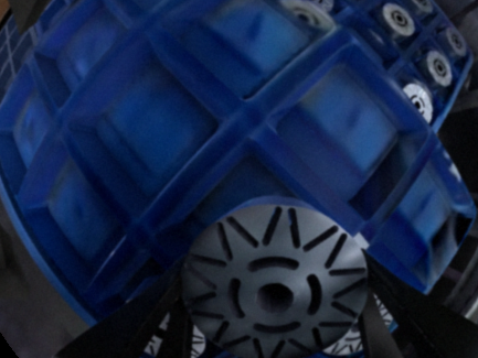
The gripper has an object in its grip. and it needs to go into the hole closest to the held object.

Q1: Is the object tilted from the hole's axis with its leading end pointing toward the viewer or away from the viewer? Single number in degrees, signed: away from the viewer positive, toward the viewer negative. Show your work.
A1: If it were straight, the object would be seen about 26° from end-on
It's seen about 21° from end-on
Its back end leans 26 - 21 = 5° toward the viewer, so its leading end points away from the viewer
=> 5
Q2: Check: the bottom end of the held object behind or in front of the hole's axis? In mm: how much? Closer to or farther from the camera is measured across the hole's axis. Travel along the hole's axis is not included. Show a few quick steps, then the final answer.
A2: Leading end at (274, 262), hole at (254, 242)
Gap along the axis ≈ 31.4 mm
Pushed straight in, it lands at (268, 242)
Its miss has a component of 3.2 px away from the viewer
Scale that way ≈ 1.35 px/mm
Offset = 3.2 / 1.35 = 2.4 mm
=> Behind, 2.4 mm
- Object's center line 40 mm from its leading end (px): (274, 298)
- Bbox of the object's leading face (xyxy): [207, 196, 340, 316]
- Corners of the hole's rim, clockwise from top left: (248, 132), (353, 236), (260, 323), (151, 236)
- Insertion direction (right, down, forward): [-0.12, 0.03, 0.99]
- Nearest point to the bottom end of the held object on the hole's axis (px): (256, 261)
